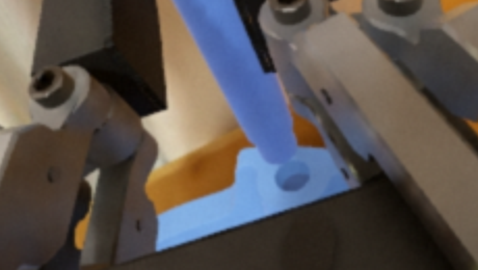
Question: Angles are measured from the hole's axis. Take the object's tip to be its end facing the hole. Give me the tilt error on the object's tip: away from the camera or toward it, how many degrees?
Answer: Away from the camera, 12°
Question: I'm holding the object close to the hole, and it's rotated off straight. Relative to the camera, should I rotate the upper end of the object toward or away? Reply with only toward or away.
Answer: away
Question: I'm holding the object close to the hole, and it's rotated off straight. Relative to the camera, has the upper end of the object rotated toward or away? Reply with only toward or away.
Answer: toward
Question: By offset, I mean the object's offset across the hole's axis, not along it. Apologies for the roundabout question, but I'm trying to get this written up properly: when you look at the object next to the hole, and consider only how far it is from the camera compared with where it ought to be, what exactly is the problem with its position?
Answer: It's too close to the camera
